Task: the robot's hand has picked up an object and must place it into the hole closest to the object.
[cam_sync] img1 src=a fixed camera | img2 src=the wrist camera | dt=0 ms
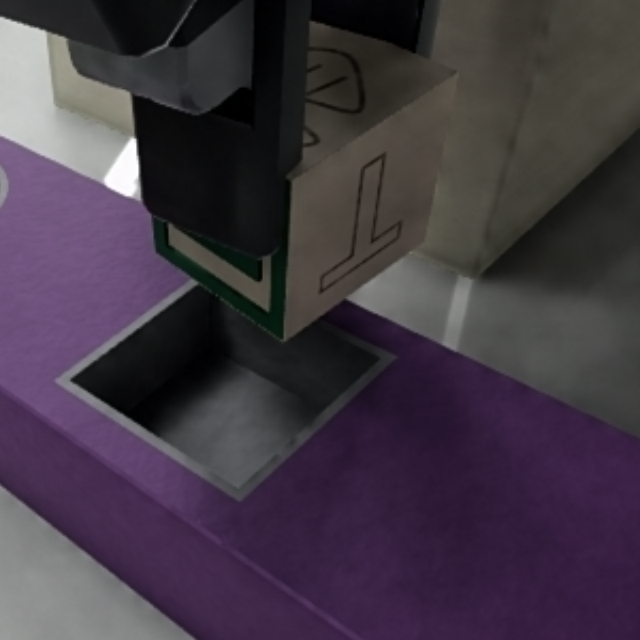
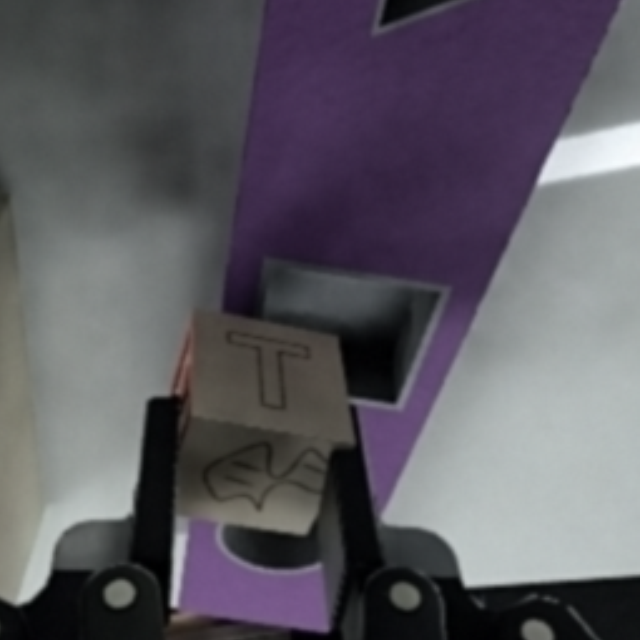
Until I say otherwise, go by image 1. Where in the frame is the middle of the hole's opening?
(223, 369)

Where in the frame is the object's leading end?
(285, 248)

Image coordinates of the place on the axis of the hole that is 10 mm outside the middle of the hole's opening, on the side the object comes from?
(225, 320)

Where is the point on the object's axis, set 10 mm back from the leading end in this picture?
(288, 197)

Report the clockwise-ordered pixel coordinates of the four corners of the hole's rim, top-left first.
(68, 379), (212, 273), (381, 358), (236, 489)

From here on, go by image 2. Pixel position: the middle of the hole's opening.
(339, 340)

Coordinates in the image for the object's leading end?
(248, 372)

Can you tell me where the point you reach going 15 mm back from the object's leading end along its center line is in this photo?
(249, 424)

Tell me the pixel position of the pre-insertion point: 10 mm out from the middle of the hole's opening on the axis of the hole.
(339, 371)

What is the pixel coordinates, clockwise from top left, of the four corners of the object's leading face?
(193, 306), (338, 335), (294, 428), (164, 405)

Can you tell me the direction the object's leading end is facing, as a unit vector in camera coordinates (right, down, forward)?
[-0.01, -0.72, 0.69]

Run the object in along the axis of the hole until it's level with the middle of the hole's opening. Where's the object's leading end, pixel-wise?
(252, 338)

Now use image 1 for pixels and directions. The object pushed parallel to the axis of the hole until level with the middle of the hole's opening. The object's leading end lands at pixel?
(279, 301)

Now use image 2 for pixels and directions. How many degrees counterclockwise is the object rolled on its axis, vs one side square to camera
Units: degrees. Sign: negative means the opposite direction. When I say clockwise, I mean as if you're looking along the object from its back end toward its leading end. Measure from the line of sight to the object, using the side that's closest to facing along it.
-17

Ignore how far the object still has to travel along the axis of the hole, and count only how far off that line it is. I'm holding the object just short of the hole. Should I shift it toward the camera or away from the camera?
I should shift it toward the camera.

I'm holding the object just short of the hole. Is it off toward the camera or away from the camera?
It's off away from the camera.

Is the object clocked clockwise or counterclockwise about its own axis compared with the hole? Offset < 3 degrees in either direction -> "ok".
clockwise

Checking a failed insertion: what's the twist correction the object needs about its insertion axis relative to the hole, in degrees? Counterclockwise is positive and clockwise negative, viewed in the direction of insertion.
8°

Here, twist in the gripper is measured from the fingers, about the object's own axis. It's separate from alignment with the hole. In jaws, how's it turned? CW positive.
+12°

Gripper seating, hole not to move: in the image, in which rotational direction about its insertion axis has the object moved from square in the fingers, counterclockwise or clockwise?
Clockwise

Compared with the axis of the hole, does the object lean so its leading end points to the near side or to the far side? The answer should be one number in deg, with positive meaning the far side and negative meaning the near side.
0

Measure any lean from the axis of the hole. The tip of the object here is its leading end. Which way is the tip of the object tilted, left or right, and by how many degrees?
Left, 6 degrees

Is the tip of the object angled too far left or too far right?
Too far left

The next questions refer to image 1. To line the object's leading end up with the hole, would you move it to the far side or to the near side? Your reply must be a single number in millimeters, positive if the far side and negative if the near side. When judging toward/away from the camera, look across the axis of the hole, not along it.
-17

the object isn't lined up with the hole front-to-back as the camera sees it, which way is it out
back, away from the camera
